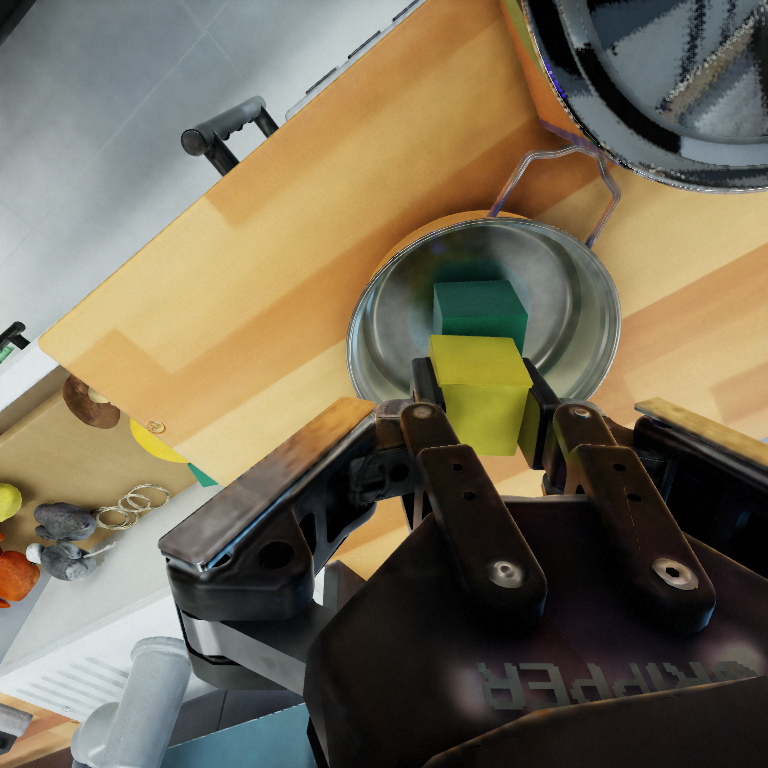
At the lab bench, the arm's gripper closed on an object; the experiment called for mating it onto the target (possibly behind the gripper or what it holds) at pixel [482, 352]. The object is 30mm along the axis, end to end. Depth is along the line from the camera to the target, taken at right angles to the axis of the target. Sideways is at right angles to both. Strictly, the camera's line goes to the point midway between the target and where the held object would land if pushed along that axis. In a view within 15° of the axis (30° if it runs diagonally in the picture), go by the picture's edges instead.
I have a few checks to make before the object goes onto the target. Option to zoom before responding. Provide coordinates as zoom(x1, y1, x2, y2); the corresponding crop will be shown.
zoom(370, 240, 580, 450)
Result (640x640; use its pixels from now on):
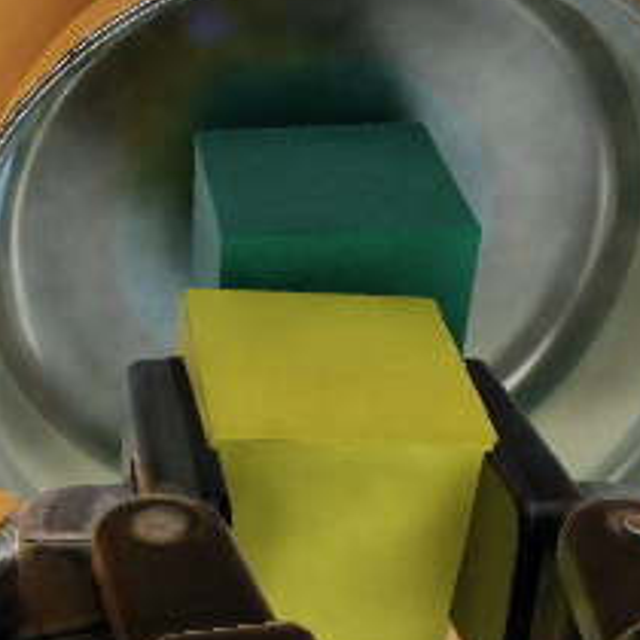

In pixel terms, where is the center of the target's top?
(342,342)

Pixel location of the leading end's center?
(289,396)

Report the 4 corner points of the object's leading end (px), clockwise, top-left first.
(181,285), (434,295), (385,495), (155,488)

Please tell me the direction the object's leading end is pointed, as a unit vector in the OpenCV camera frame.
[-0.02, -0.59, 0.81]

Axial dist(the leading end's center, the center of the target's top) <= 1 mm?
no

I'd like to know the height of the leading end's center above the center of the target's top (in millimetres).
3.6

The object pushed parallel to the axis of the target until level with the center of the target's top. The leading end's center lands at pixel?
(284,379)

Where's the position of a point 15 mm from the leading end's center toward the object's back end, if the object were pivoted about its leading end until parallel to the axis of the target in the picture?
(309,471)

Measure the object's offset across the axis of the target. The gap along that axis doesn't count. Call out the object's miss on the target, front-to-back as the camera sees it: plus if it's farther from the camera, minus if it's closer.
+2.6 mm

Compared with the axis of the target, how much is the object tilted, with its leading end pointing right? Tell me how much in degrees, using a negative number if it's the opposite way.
0

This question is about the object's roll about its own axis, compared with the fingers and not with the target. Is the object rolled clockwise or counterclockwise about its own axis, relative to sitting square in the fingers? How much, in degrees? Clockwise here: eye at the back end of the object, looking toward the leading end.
3 degrees clockwise

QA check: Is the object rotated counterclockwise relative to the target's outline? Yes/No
No

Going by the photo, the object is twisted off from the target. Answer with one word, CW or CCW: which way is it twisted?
CW

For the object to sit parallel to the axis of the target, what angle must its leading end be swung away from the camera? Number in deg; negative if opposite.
0
